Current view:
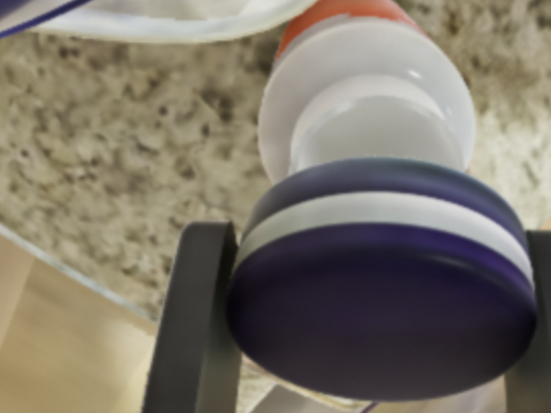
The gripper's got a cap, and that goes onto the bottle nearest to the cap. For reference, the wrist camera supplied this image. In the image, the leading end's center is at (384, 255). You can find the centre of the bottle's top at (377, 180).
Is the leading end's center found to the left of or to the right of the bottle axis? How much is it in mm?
left, 1.5 mm
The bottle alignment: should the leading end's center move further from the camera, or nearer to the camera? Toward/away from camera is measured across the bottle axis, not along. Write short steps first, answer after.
Leading end at (384, 255), bottle at (377, 180)
Gap along the axis ≈ 30.3 mm
Pushed straight on, it lands at (366, 166)
Its miss has a component of 16.2 px nearer to the camera
Scale that way ≈ 4.75 px/mm
Offset = 16.2 / 4.75 = 3.4 mm
Answer: further
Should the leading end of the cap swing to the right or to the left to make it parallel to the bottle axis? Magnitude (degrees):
left, 12°
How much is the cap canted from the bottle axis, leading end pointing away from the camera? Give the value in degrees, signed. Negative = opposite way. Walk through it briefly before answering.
Leading end at (384, 255)
10 mm back along its center line: (380, 317)
If it were straight, that would be at (392, 299)
The difference has a component of 18.6 px further from the camera
At about 5.95 px/mm, that's 18.6 / 5.95 = 3.1 mm
Its rear end leans asin(3.1 / 10) = 18° that way, so its leading end points nearer to the camera
Answer: -18
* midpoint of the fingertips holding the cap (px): (379, 260)
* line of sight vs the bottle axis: 27°
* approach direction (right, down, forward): [-0.05, -0.39, 0.92]
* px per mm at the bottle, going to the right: 5.2
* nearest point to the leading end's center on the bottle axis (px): (398, 272)
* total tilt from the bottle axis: 22°
